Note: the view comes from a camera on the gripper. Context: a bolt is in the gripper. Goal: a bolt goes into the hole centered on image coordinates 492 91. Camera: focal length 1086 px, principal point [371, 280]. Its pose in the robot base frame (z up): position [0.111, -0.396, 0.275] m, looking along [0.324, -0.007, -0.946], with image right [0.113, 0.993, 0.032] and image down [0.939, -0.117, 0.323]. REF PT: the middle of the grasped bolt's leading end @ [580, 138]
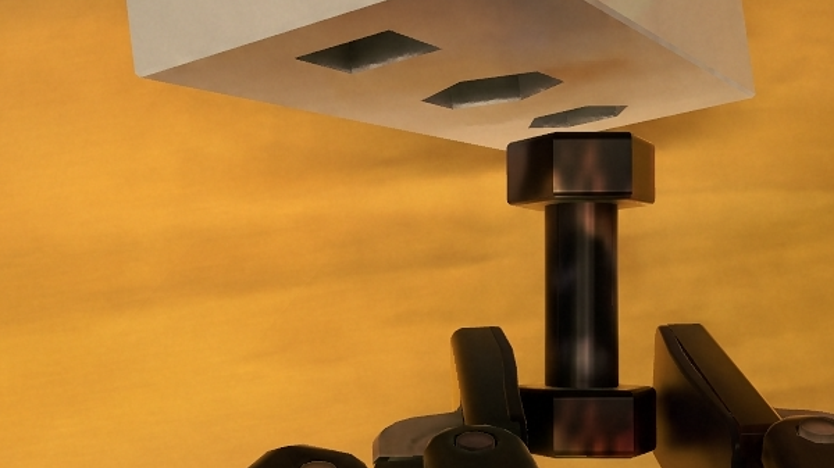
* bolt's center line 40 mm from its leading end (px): [581, 397]
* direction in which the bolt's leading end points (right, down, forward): [0.00, -1.00, 0.03]
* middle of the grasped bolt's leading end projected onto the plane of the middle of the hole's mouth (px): [571, 71]
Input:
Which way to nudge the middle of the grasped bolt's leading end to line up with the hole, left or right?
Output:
left
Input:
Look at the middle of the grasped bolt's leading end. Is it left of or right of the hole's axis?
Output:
right
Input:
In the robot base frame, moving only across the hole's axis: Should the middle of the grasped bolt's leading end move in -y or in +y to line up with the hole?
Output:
-y
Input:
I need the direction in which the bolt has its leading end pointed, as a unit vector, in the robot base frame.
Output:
[-0.93, 0.12, -0.35]
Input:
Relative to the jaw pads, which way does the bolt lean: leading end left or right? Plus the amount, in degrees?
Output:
right, 1.7°
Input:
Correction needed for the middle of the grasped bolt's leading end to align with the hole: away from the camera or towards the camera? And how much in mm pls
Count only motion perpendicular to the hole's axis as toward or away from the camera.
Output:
away, 5.4 mm
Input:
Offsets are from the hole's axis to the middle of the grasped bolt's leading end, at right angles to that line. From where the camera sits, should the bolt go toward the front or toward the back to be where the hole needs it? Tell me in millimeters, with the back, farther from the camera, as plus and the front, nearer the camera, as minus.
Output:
+5.4 mm
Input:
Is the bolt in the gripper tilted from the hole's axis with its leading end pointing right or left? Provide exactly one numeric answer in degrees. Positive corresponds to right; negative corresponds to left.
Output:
7.6
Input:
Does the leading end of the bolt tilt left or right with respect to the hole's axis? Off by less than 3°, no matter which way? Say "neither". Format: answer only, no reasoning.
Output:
right
